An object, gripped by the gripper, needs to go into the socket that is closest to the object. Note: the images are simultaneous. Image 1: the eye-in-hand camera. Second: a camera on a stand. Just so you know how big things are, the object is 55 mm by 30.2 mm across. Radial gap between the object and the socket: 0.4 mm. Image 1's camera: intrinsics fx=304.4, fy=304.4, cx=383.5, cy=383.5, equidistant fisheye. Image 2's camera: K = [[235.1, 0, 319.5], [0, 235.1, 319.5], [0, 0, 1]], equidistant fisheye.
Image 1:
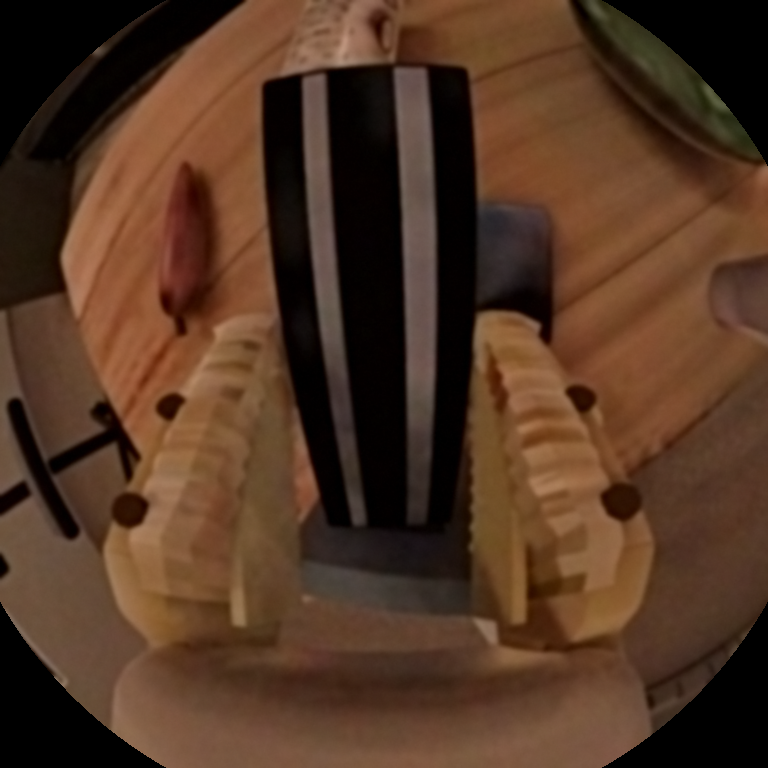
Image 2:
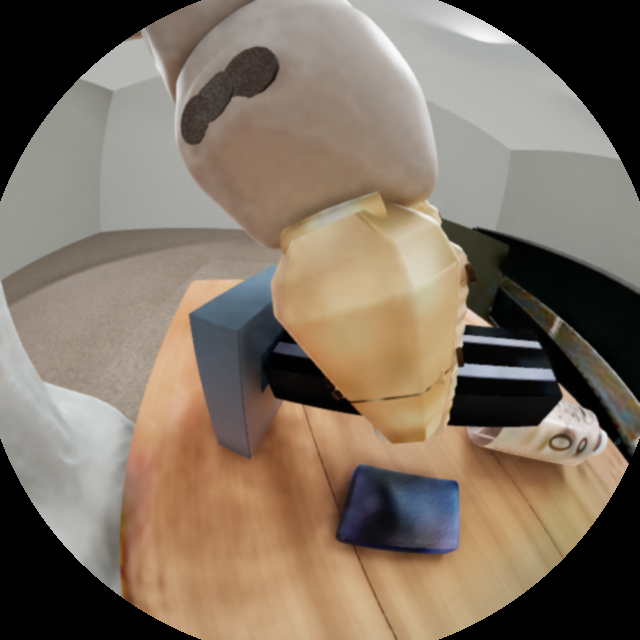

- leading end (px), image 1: [389, 503]
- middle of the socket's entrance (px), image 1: [389, 508]
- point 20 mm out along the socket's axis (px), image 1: [387, 474]
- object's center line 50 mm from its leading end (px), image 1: [384, 417]
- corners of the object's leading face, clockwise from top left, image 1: [335, 481], [442, 478], [451, 524], [328, 528]
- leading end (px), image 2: [286, 351]
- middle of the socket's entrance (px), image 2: [281, 349]
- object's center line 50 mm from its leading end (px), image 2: [364, 362]
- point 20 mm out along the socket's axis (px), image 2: [310, 358]
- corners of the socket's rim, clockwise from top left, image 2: [298, 310], [294, 346], [261, 394], [261, 354]
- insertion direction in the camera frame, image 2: [-0.95, -0.26, 0.16]
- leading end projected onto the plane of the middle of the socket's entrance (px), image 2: [280, 349]
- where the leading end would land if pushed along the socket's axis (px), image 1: [389, 508]
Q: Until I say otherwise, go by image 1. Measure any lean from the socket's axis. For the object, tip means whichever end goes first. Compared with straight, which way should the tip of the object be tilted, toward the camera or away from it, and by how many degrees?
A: Toward the camera, 13°
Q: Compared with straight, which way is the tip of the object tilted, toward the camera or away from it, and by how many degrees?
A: Away from the camera, 13°
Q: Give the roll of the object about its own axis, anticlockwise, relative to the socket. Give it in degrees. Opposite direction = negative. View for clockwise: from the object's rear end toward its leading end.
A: +11
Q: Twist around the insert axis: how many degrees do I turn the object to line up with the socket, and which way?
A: 11°, clockwise
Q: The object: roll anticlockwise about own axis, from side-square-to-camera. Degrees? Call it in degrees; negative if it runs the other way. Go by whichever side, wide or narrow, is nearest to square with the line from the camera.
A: -2
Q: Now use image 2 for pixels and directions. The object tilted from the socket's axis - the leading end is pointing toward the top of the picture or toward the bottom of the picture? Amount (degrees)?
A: down, 8 deg
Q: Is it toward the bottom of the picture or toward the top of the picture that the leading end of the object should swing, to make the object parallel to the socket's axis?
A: up
